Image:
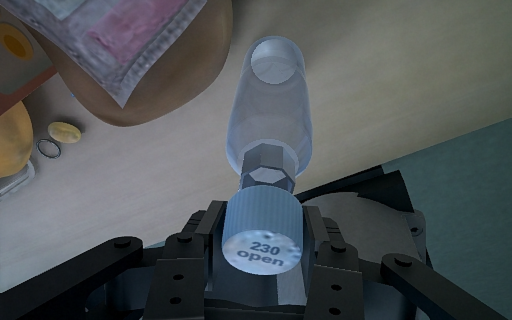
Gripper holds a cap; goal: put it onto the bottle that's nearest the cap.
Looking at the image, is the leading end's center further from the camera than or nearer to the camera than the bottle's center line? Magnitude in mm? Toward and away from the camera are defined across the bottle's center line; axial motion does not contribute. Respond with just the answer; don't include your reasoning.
Nearer, 2.0 mm
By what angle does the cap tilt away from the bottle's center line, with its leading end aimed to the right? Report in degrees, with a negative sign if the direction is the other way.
0
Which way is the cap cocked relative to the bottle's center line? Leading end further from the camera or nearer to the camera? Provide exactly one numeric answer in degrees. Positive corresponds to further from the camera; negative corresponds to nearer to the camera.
-6
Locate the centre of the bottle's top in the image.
(266, 187)
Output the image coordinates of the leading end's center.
(264, 211)
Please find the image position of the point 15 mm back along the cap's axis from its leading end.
(262, 239)
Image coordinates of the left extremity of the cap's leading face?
(226, 208)
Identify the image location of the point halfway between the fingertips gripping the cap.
(263, 229)
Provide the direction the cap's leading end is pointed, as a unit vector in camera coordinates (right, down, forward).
[0.07, -0.66, 0.75]
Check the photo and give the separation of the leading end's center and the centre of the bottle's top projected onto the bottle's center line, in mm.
18.1 mm
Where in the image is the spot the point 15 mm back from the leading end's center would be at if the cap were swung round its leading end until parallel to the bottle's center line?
(262, 236)
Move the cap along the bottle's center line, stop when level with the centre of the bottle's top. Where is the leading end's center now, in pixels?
(266, 184)
